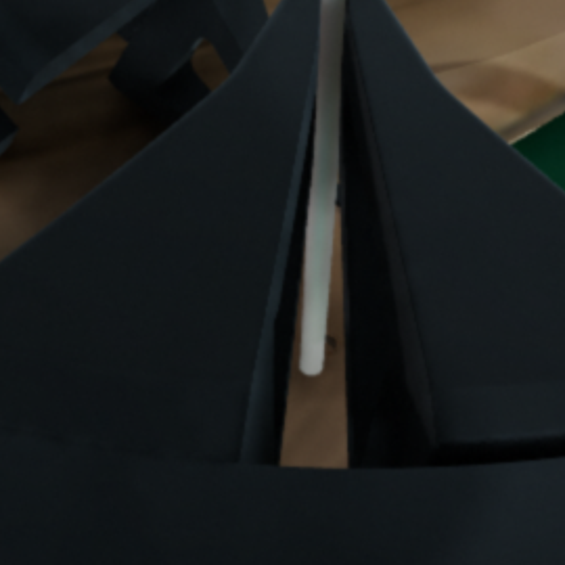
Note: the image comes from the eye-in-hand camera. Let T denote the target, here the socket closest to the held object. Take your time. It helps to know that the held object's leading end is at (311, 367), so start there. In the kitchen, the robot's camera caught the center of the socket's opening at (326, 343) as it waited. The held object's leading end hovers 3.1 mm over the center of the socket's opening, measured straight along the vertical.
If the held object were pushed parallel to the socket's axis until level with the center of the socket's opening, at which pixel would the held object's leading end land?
(309, 373)

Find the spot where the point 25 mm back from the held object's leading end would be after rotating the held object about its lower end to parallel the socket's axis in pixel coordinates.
(329, 319)

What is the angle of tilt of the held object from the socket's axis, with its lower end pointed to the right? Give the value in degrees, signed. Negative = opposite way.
+7.8

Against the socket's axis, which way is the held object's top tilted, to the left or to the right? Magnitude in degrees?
7.8 deg left

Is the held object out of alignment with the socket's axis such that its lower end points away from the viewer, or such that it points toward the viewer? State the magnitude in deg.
4.4 deg toward

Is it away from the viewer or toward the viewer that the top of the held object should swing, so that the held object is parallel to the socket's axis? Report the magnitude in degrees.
4.4 deg toward

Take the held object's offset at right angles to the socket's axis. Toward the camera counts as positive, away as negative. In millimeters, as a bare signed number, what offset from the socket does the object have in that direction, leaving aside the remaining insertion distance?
8.5

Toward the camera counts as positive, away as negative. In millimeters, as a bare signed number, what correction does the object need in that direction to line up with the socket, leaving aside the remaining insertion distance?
-8.5

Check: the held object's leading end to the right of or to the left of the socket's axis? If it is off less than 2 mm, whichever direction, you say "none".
none

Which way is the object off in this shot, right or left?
It's off to the left.

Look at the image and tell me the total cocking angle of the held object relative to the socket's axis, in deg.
8.9
